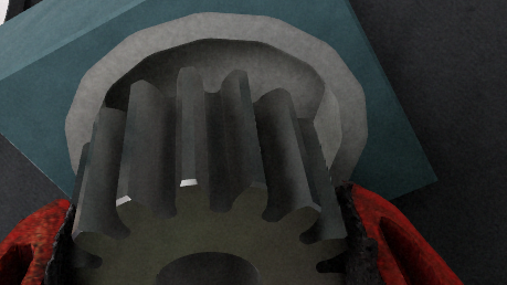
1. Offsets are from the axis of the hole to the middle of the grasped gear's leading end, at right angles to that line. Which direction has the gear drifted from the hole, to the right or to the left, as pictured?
It has drifted to the left.
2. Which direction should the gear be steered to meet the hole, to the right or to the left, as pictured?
It should be steered to the right.
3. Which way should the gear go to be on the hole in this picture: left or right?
right
